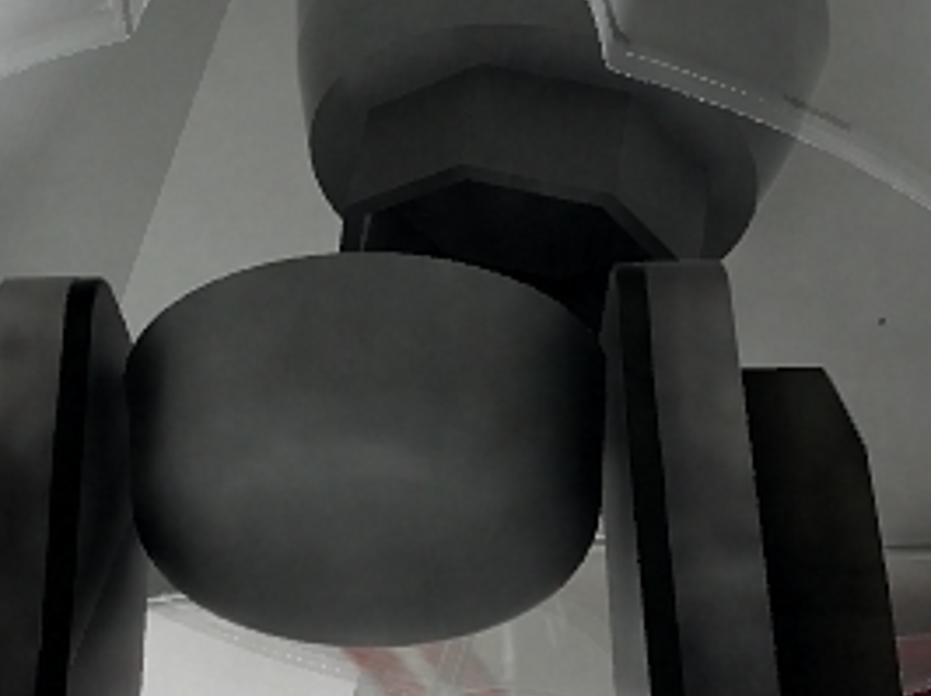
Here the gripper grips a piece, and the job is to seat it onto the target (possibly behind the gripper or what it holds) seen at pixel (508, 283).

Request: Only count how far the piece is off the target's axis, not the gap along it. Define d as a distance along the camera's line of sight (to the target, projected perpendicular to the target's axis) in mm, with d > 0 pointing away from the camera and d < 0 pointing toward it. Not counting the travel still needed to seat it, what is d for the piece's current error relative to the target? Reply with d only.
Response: -1.0

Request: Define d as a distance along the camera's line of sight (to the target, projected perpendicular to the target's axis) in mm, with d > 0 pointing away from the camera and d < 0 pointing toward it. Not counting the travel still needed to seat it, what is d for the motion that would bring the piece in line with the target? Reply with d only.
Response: 1.0

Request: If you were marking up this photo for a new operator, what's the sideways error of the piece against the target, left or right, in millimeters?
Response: Left, 7.7 mm

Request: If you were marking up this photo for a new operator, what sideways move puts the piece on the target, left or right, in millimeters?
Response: Right, 7.7 mm

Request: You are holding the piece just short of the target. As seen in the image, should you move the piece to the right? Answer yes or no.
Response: Yes

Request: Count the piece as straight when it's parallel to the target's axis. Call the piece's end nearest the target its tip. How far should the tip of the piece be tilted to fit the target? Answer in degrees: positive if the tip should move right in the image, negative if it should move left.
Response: +10°

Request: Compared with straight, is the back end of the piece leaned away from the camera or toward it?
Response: Toward the camera
